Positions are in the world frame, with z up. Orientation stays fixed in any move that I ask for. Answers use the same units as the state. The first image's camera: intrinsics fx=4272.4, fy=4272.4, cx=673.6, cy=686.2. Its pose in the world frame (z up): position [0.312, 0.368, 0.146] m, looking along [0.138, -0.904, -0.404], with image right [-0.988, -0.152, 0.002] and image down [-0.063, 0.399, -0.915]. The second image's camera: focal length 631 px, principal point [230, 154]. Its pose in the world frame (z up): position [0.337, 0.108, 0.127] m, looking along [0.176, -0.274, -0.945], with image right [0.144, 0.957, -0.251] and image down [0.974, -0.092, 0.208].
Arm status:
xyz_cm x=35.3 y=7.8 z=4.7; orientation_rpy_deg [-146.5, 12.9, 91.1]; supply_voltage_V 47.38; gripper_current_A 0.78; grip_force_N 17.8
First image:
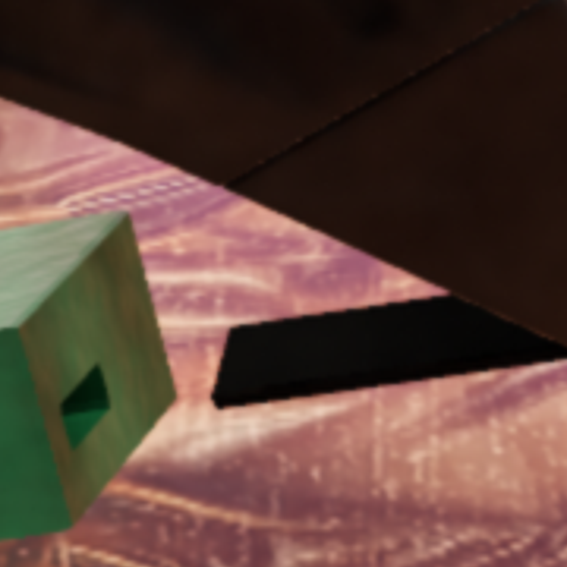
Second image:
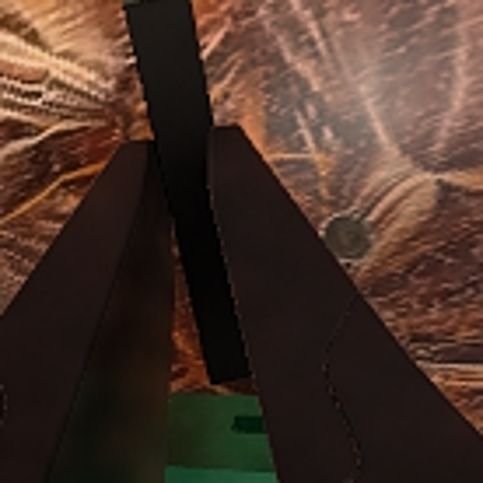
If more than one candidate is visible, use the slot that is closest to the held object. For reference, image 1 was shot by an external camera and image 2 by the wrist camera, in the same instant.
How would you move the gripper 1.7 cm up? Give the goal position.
x=35.3 y=7.8 z=6.4

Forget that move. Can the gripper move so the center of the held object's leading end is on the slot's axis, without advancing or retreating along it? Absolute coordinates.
x=35.3 y=8.1 z=4.7

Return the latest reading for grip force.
17.8 N
